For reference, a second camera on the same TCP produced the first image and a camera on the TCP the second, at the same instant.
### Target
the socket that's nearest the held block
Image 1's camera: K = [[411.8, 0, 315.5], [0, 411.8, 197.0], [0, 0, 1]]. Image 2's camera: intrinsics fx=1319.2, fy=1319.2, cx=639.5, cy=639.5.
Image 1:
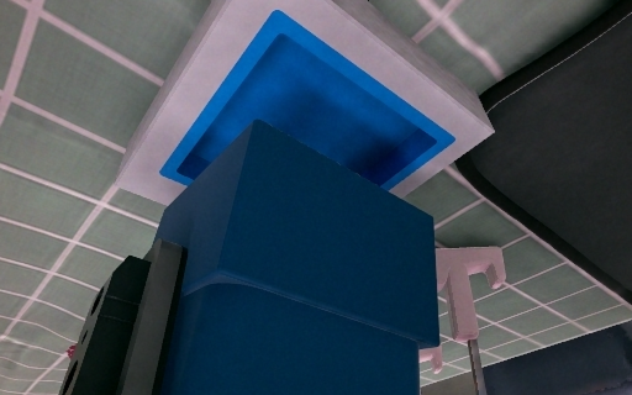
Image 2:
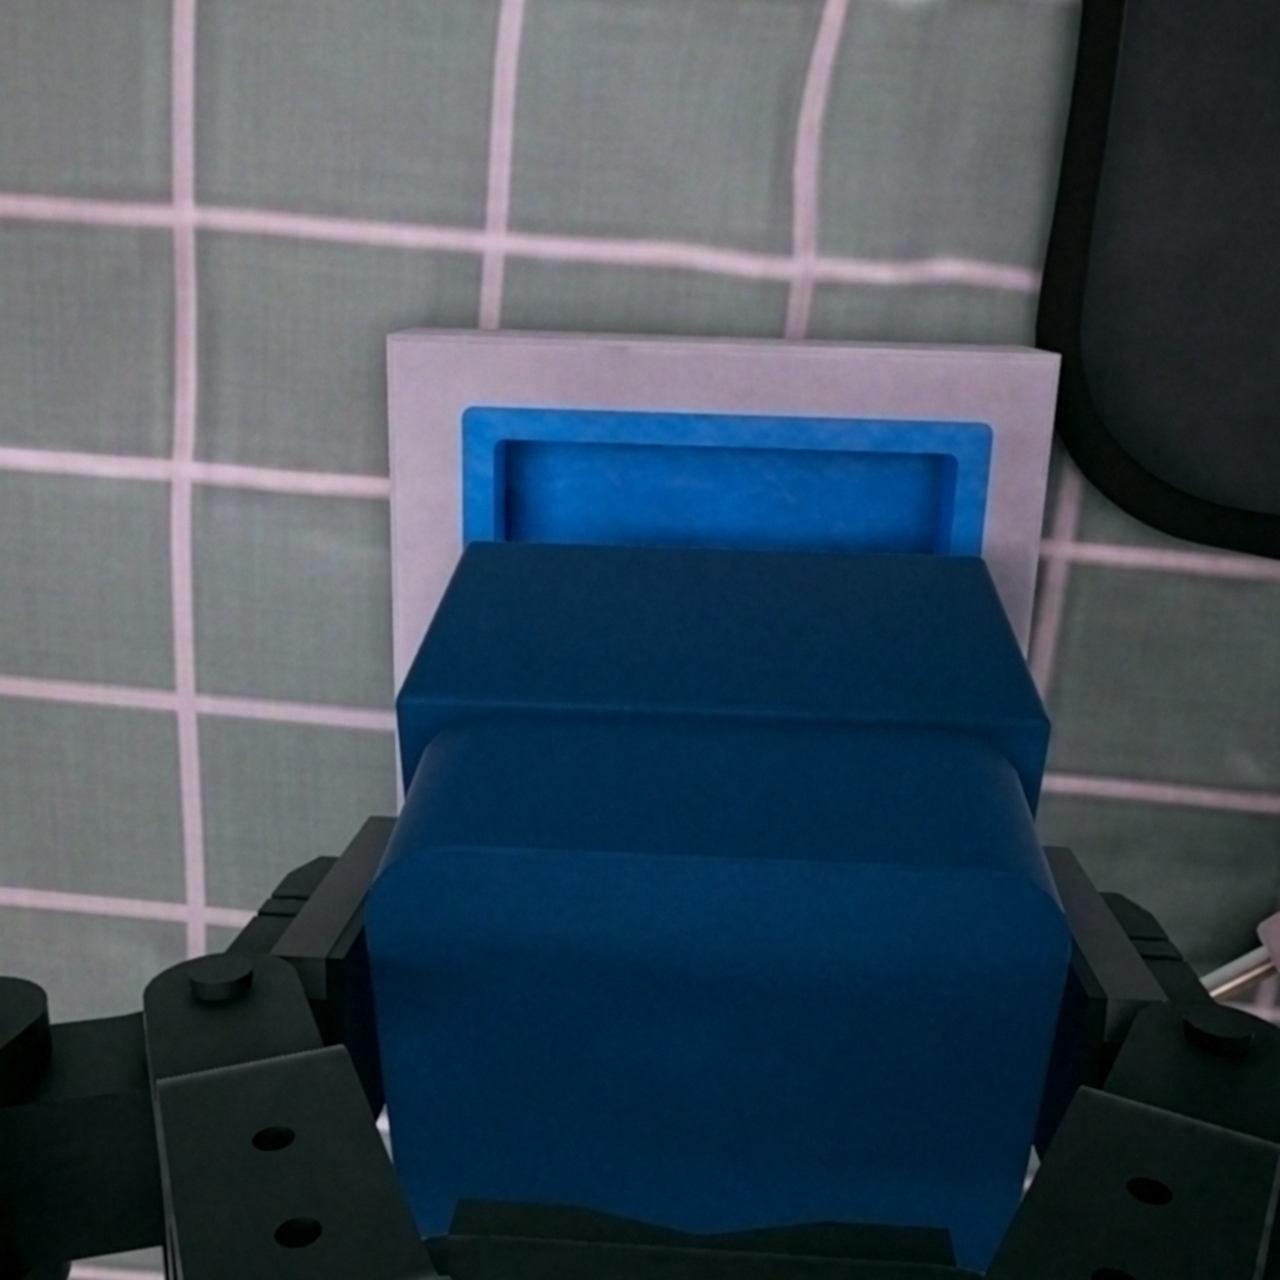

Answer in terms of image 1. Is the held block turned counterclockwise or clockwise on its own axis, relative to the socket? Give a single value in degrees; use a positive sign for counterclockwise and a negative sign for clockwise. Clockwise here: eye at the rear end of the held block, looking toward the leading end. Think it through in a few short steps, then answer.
Across its leading end, its midline runs from (201, 172) to (364, 246)
Matched to the socket, that would run from (201, 171) to (363, 246)
So it's rolled about 1° counterclockwise
So: 1
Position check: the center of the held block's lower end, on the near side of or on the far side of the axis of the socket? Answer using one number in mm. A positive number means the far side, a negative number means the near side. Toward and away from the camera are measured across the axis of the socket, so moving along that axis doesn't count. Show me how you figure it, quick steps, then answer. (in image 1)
Image 1: leading end at (291, 213), socket at (304, 157)
Image 2: leading end at (714, 767), socket at (714, 668)
Let g be the gap along the axis, d the offset away from image 1's camera, and s the offset to the right in image 1
s ≈ -4.6 mm
In image 1 it looks 18.0 mm out along the axis: 0.7 g + 0.72 d + 0.02 s = 18.0
In image 2 it looks 12.9 mm out along the axis: 0.29 g + 0.82 d - 0.49 s = 12.9
Solving: g = 19.6 mm, d = 6.0 mm
So: 6.0
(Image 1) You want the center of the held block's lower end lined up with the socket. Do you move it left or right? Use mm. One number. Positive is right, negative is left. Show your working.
Leading end at (291, 213), socket at (304, 157)
Gap along the axis ≈ 19.8 mm
Pushed straight in, it lands at (291, 169)
Its miss has a component of 13.4 px left
Scale that way ≈ 2.88 px/mm
Offset = 13.4 / 2.88 = 4.7 mm
So: 4.7
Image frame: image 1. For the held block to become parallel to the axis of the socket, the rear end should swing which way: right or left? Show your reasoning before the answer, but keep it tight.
Leading end at (291, 213)
50 mm back along its center line: (265, 381)
If it were straight, that would be at (293, 375)
The difference has a component of 29.3 px left
At about 4.01 px/mm, that's 29.3 / 4.01 = 7.3 mm
Its rear end leans asin(7.3 / 50) = 8° that way, so its leading end points right
So: right
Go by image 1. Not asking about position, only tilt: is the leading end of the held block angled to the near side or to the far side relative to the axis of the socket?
near side
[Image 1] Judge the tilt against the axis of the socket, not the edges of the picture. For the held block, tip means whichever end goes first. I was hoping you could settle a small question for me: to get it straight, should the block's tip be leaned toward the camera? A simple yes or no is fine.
No
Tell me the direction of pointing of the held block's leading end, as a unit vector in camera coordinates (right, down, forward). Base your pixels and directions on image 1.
[0.11, -0.84, 0.52]
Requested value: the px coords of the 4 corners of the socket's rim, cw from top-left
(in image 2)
(493, 438), (959, 454), (918, 880), (494, 863)
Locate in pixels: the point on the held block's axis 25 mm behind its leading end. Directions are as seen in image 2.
(711, 885)
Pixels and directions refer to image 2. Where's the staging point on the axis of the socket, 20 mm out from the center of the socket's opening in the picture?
(718, 713)
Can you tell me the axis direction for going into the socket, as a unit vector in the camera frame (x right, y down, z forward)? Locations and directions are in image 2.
[0.03, -0.27, 0.96]
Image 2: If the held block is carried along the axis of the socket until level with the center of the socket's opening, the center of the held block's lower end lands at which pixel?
(712, 718)
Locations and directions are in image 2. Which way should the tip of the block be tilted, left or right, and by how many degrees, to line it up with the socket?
Left, 3 degrees
